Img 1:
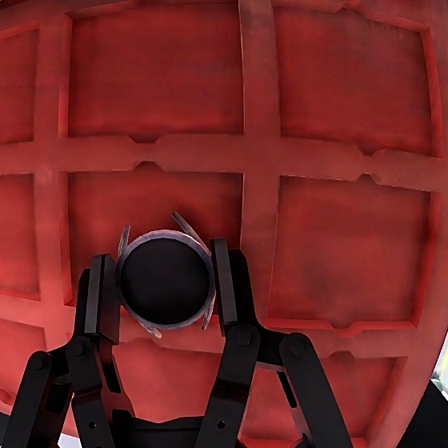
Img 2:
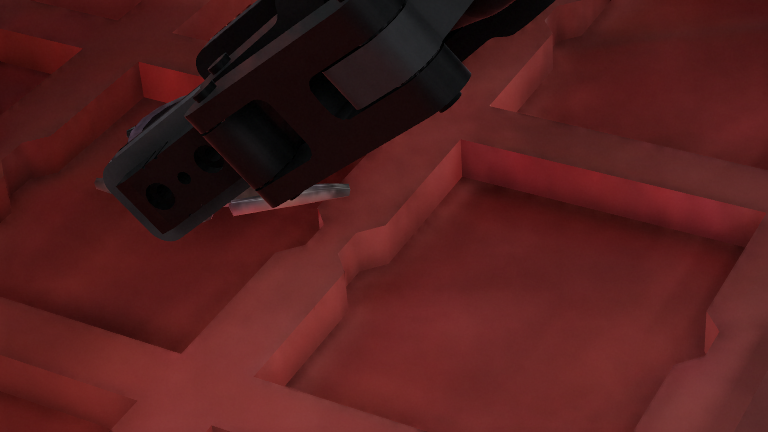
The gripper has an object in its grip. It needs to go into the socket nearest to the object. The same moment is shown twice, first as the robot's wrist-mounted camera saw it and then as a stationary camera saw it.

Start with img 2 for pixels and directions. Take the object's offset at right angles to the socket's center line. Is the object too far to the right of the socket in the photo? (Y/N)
Y

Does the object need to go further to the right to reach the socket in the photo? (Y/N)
N

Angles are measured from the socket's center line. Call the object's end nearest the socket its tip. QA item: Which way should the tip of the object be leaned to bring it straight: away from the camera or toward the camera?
The tip should be leaned 4° away from the camera.

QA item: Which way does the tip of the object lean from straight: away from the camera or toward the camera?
The tip leans 4° toward the camera.

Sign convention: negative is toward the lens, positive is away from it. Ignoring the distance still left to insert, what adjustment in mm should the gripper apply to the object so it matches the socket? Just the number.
-1.2
